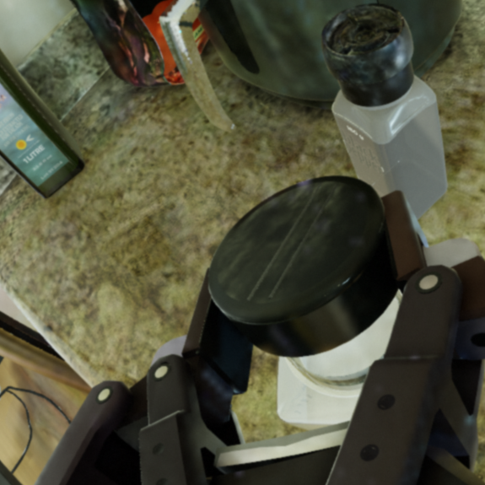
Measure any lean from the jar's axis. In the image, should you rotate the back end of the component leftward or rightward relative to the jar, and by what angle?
Rightward, 11°

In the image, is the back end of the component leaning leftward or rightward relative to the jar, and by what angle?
Leftward, 11°

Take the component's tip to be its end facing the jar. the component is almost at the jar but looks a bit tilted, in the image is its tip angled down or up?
its tip is angled down.

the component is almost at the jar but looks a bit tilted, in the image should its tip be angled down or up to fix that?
its tip should be angled up.

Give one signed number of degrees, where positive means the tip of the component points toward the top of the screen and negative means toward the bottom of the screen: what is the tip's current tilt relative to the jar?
-18

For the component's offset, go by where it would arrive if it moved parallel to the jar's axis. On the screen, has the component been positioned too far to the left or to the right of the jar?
It has been positioned too far to the right.

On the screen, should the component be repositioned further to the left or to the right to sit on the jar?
It should be repositioned further to the left.

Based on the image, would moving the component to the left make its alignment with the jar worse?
No

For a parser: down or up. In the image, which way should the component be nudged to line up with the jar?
up

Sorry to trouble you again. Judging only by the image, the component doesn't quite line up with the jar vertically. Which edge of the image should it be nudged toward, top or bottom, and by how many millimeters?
Top, 1.5 mm
